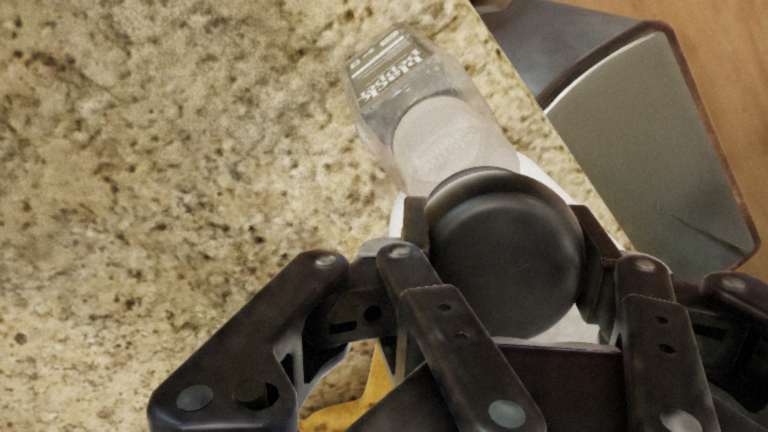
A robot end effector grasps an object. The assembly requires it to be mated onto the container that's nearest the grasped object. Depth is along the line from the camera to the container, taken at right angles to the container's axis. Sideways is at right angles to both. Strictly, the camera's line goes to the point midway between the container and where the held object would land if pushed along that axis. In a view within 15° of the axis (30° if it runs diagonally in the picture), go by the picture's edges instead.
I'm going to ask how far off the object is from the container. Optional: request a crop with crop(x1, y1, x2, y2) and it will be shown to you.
crop(350, 40, 630, 320)
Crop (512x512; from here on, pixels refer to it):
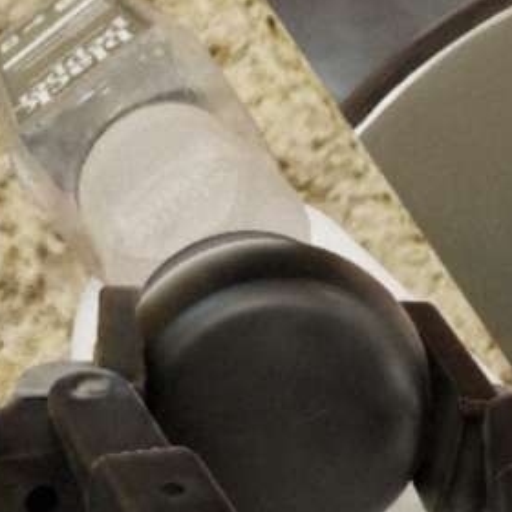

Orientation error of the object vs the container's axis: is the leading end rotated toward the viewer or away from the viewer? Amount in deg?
away, 16°

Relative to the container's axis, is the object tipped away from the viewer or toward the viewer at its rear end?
toward

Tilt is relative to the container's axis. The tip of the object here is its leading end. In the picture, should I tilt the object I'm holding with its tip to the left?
Yes

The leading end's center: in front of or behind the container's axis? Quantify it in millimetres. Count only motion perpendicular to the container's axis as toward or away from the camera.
behind, 14 mm

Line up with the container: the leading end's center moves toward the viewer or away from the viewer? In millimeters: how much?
toward, 14 mm
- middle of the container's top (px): x=211, y=257
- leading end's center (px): x=243, y=349
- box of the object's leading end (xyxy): [123, 229, 366, 460]
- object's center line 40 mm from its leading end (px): x=276, y=422
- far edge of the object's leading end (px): x=305, y=443
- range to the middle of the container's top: 19.2 cm
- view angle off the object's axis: 18°
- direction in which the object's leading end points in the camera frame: [0.06, -0.26, 0.96]
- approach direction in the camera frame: [-0.14, -0.45, 0.88]
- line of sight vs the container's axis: 29°
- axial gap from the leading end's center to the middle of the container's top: 12 mm
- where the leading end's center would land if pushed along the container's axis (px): x=225, y=320
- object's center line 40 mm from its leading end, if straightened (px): x=321, y=468
